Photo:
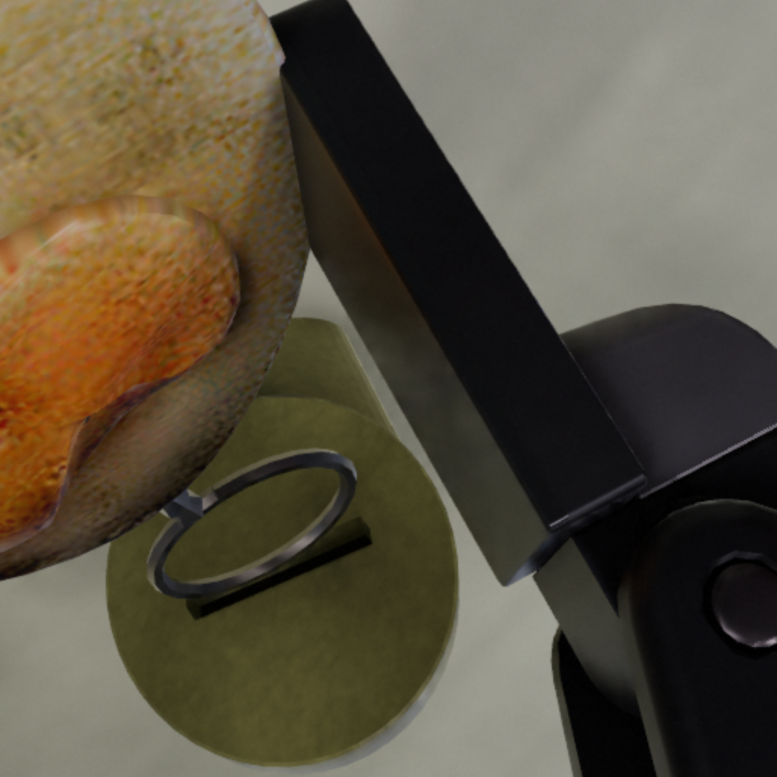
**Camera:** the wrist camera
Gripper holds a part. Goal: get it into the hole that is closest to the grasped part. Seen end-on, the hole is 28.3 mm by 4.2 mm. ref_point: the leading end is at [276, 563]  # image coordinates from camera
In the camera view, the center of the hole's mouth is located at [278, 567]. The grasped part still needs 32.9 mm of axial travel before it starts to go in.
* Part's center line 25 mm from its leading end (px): [231, 484]
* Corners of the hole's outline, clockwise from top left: [181, 593], [363, 514], [375, 542], [191, 622]
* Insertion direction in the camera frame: [0.14, 0.50, 0.85]
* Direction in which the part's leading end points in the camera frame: [0.21, 0.60, 0.77]
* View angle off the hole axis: 13°
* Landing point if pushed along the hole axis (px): [304, 610]
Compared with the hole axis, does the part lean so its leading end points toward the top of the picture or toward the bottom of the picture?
Down
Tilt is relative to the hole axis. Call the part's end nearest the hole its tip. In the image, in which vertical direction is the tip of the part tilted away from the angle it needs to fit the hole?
Down
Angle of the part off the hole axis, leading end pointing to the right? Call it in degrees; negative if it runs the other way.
4
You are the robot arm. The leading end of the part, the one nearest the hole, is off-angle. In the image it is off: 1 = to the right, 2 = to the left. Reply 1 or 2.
1
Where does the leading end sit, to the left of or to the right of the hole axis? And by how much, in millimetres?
4 mm right
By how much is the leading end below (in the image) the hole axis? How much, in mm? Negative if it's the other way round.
6
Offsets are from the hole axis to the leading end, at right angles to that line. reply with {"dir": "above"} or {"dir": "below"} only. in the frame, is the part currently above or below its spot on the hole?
{"dir": "below"}
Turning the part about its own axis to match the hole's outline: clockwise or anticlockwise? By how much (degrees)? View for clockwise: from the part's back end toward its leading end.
6° clockwise
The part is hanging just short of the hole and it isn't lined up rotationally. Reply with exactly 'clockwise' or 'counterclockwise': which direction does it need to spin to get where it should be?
clockwise
